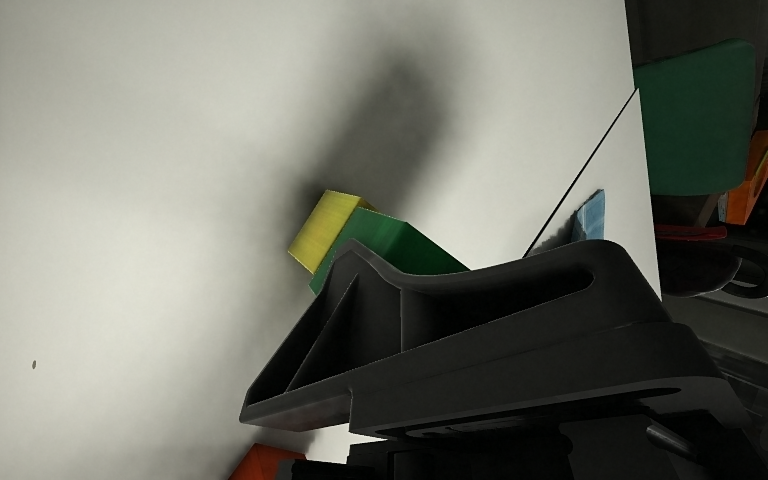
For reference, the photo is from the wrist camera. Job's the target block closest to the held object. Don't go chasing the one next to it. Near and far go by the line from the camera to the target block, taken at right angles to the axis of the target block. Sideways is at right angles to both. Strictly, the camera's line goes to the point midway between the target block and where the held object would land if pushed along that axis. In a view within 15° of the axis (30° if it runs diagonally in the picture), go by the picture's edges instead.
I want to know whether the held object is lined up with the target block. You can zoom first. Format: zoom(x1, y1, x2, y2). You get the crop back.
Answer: zoom(250, 180, 460, 390)
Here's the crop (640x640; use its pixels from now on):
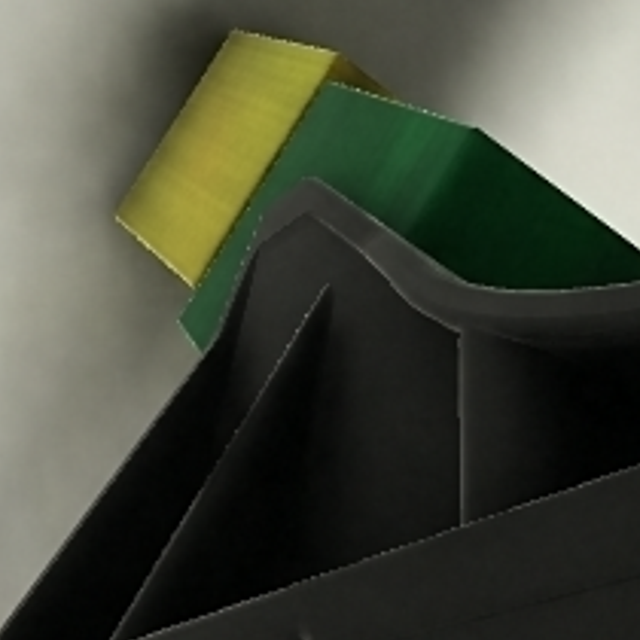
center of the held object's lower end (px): (356, 259)
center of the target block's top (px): (362, 228)
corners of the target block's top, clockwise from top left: (338, 49), (504, 180), (384, 386), (190, 288)
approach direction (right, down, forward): [-0.55, -0.22, 0.81]
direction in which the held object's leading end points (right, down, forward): [-0.47, -0.22, 0.85]
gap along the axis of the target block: 5 mm
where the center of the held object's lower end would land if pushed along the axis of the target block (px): (343, 252)
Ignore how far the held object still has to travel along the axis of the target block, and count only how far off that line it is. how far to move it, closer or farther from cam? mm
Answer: farther, 1 mm
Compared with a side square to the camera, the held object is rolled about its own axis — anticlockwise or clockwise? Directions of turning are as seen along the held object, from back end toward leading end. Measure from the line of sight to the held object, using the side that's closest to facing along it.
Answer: anticlockwise
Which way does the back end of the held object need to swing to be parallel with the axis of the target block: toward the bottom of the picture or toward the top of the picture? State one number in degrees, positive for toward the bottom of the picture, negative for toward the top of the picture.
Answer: -2
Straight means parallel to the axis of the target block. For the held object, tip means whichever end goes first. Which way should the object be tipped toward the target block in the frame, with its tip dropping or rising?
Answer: dropping
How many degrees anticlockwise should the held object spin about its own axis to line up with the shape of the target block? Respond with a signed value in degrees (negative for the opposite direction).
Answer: -1
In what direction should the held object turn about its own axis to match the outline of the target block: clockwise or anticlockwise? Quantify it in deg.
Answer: 1° clockwise
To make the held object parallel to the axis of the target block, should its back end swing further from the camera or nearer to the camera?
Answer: further
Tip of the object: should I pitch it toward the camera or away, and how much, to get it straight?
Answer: Toward, 4°
